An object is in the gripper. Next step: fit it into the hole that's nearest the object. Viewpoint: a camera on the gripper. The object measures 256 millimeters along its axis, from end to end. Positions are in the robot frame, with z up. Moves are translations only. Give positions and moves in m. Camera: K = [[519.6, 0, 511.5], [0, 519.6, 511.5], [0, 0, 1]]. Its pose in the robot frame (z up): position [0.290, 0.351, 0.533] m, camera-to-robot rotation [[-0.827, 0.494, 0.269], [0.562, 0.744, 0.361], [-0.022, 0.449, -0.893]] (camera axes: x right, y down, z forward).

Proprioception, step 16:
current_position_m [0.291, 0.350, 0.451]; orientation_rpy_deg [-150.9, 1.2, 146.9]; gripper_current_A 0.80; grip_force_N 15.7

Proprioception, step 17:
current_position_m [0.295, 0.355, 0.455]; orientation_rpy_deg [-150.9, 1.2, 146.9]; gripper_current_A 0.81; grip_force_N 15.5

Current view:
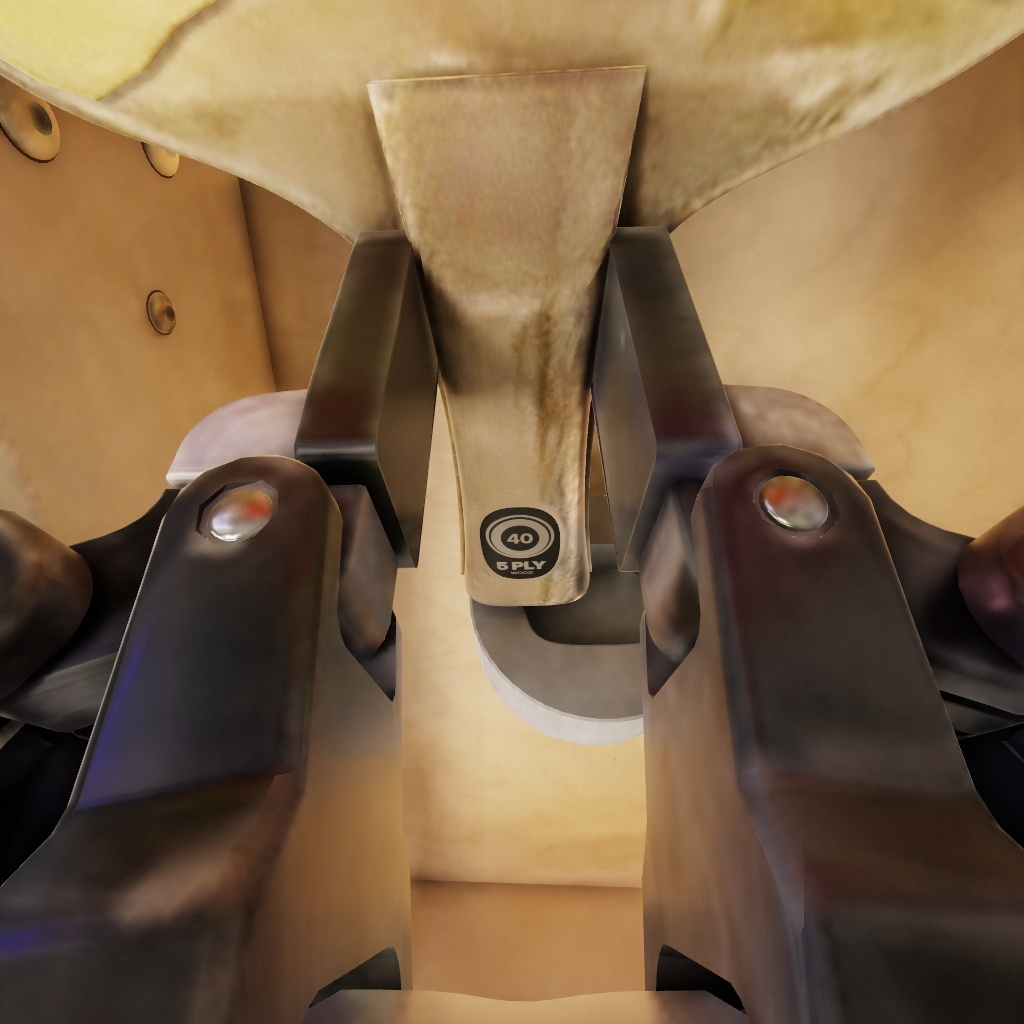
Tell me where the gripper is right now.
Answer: [0.295, 0.355, 0.455]
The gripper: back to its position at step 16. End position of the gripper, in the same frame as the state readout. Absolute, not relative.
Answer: [0.291, 0.350, 0.451]
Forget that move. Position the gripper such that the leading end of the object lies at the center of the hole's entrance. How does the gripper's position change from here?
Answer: [-0.012, 0.013, 0.005]
